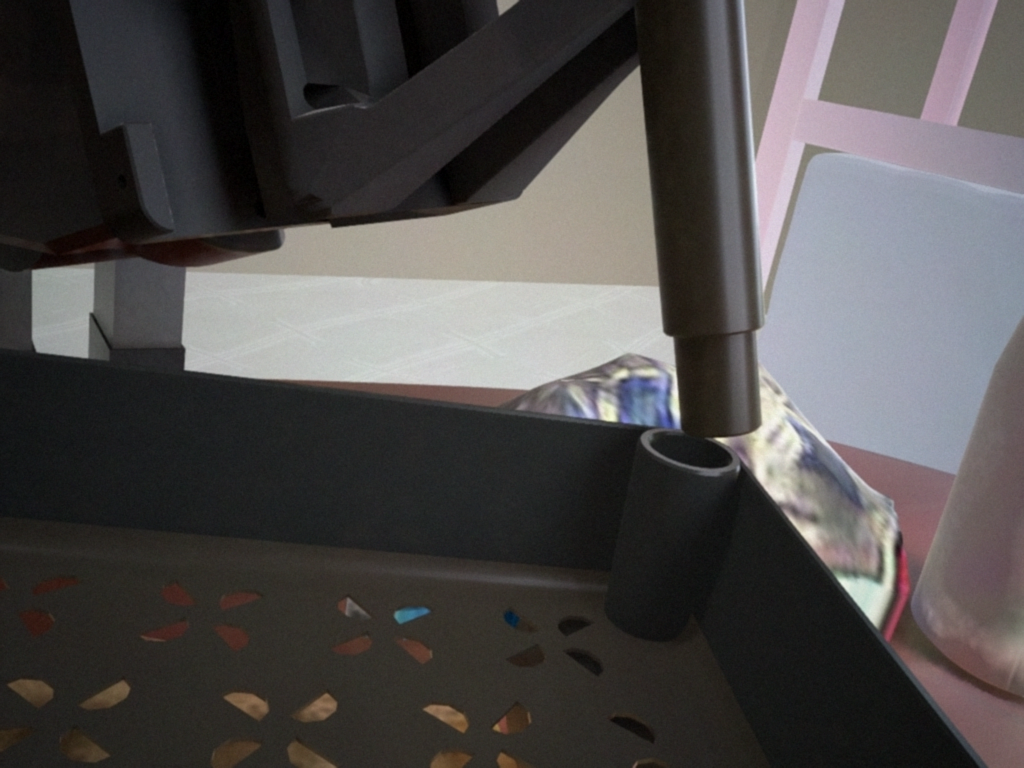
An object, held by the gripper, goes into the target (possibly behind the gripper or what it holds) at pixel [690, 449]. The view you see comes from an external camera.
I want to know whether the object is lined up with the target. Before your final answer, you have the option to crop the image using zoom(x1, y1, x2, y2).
zoom(540, 210, 880, 550)
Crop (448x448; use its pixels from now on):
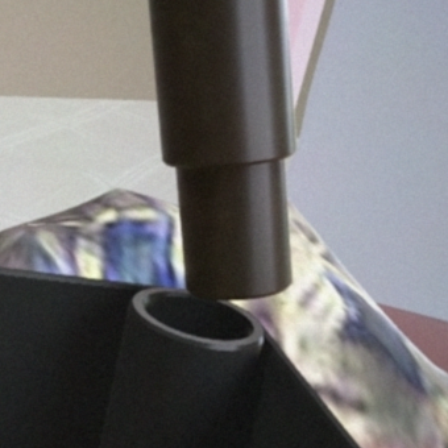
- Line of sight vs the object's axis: 76 deg

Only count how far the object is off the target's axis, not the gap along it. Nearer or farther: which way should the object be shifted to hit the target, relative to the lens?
Nearer
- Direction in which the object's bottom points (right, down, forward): [0.12, 0.98, 0.18]
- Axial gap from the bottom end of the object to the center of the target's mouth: 4.7 mm
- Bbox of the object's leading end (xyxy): [186, 275, 293, 301]
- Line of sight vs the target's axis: 69 deg

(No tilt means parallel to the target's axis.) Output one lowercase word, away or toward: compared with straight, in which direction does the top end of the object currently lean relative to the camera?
away
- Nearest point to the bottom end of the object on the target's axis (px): (206, 282)
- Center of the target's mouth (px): (197, 315)
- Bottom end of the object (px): (239, 288)

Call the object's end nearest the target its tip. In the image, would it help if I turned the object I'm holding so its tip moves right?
No

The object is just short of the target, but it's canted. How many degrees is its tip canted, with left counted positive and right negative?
-19°
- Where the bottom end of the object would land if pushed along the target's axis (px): (230, 320)
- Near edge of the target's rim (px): (191, 334)
